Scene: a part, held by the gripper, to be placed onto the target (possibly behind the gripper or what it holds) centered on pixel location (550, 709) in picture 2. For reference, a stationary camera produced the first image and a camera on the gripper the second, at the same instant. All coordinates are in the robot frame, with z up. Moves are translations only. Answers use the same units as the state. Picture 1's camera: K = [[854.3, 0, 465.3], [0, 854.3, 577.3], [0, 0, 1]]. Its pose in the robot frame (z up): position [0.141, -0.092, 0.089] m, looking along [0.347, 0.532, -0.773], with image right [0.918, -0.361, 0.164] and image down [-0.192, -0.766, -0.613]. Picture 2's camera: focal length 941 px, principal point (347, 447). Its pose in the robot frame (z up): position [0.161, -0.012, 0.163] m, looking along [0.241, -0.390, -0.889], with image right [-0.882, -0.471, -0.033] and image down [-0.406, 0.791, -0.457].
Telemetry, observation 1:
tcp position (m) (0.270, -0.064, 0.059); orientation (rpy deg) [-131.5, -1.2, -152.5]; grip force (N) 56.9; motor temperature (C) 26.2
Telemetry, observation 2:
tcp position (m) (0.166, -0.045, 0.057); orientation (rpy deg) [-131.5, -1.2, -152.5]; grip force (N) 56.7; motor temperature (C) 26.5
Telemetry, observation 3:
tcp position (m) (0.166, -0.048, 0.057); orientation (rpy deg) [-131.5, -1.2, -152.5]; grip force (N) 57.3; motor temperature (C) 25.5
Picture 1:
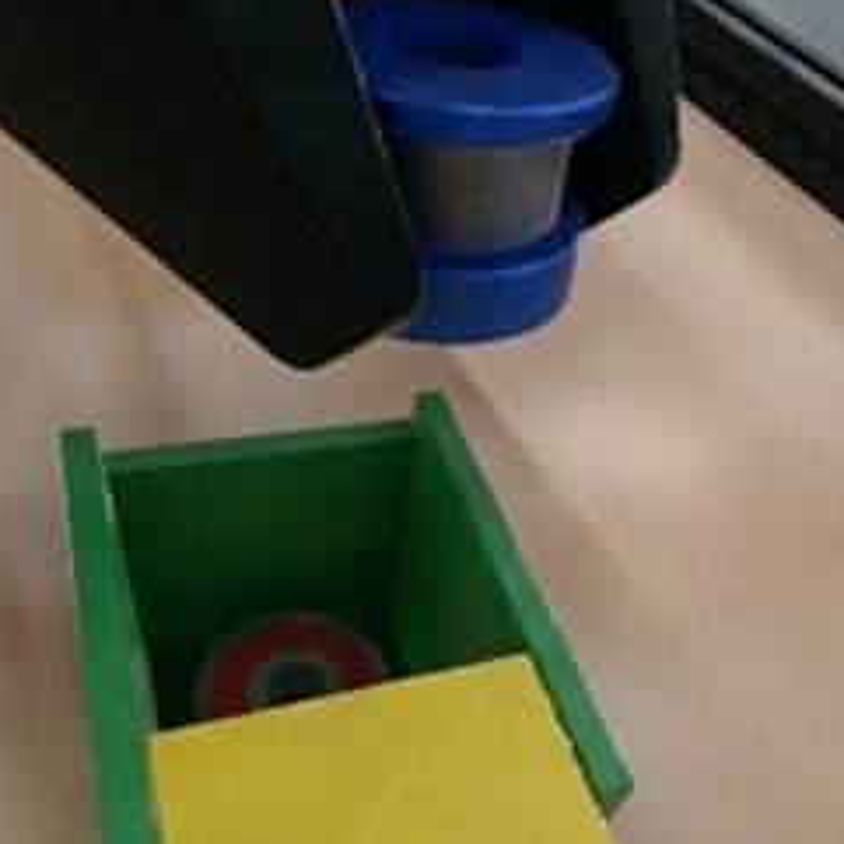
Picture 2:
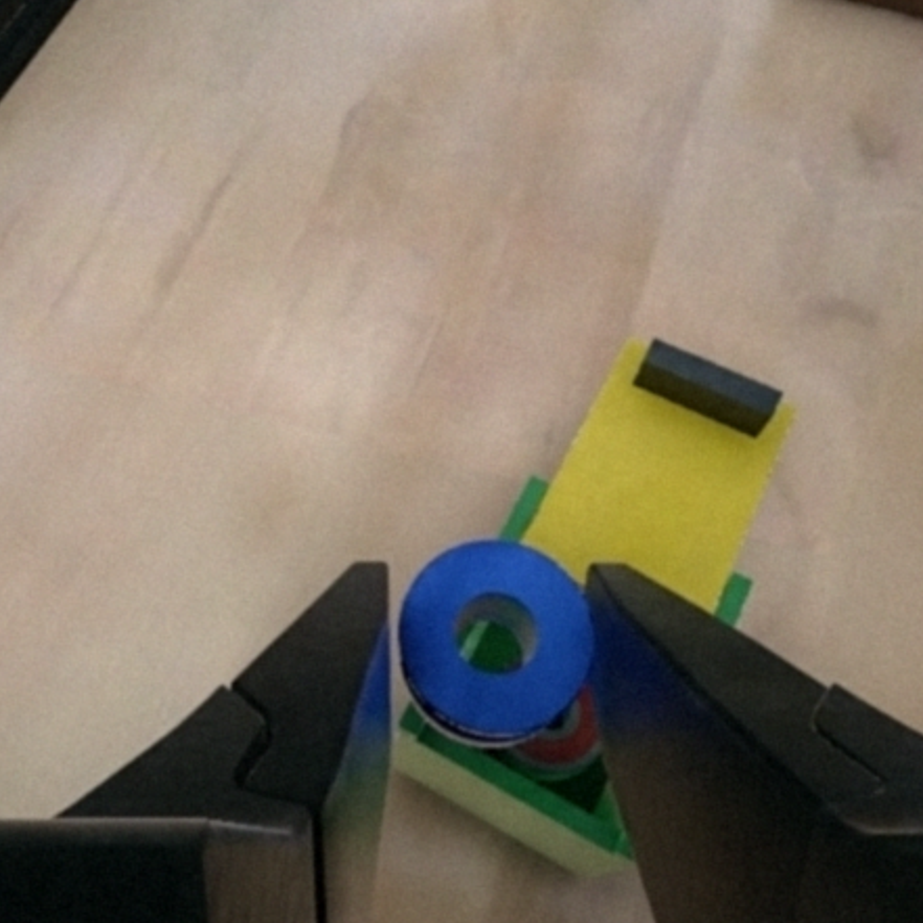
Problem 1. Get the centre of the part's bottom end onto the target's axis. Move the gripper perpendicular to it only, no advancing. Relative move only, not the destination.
(-0.011, -0.008, 0.000)
